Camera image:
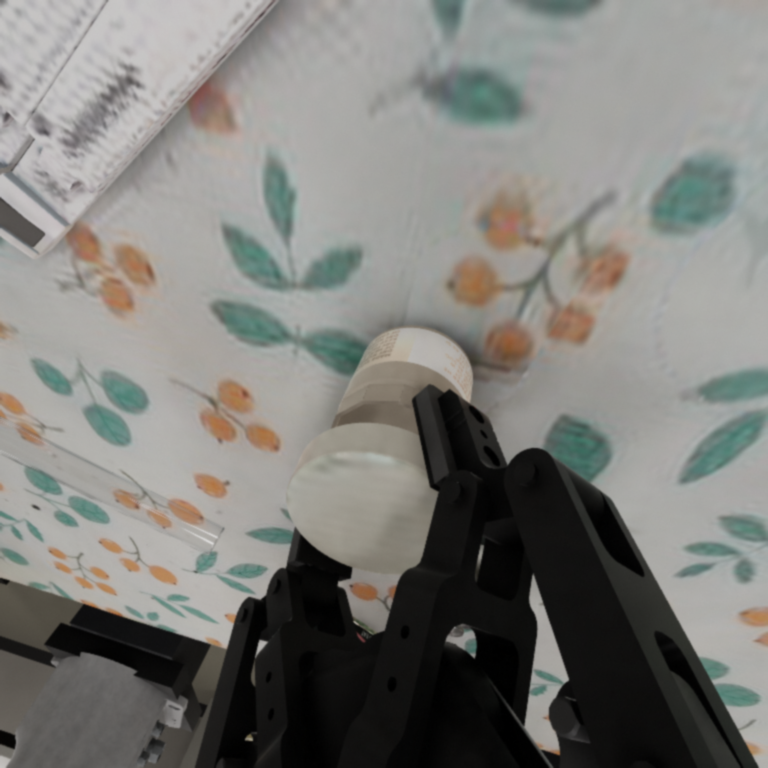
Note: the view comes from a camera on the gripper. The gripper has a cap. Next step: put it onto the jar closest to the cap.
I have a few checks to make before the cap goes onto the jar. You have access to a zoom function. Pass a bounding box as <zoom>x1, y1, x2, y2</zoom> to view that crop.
<zoom>270, 350, 510, 590</zoom>
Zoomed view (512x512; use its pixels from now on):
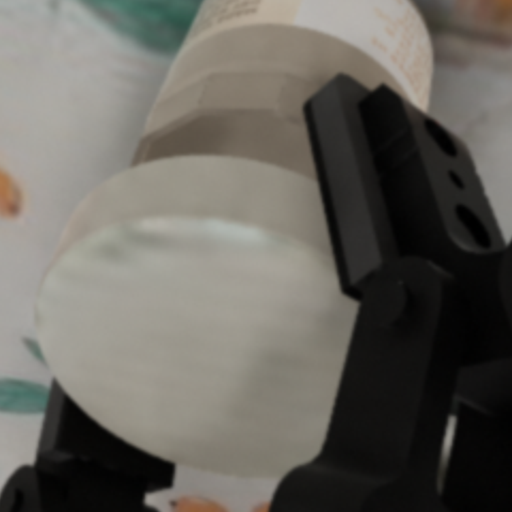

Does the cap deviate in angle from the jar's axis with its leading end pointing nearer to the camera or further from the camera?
further

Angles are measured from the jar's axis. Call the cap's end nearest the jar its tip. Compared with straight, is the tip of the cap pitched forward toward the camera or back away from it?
The tip is pitched back away from the camera.

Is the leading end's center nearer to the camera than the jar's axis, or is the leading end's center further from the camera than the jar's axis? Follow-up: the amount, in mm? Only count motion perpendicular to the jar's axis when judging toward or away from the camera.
nearer, 2 mm

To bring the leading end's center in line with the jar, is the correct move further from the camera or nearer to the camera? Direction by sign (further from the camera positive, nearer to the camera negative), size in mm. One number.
+2

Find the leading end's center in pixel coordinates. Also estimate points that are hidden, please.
(235, 296)

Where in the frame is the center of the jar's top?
(261, 219)

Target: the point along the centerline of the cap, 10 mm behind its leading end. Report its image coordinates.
(221, 349)

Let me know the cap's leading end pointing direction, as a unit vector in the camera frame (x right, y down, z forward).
[0.19, -0.56, 0.81]

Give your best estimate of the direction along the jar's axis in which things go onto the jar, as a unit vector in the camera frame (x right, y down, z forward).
[0.23, -0.60, 0.77]

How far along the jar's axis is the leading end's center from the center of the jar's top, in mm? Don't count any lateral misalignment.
18 mm

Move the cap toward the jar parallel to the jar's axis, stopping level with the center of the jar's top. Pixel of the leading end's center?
(261, 210)

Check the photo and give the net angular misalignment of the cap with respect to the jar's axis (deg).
4 degrees
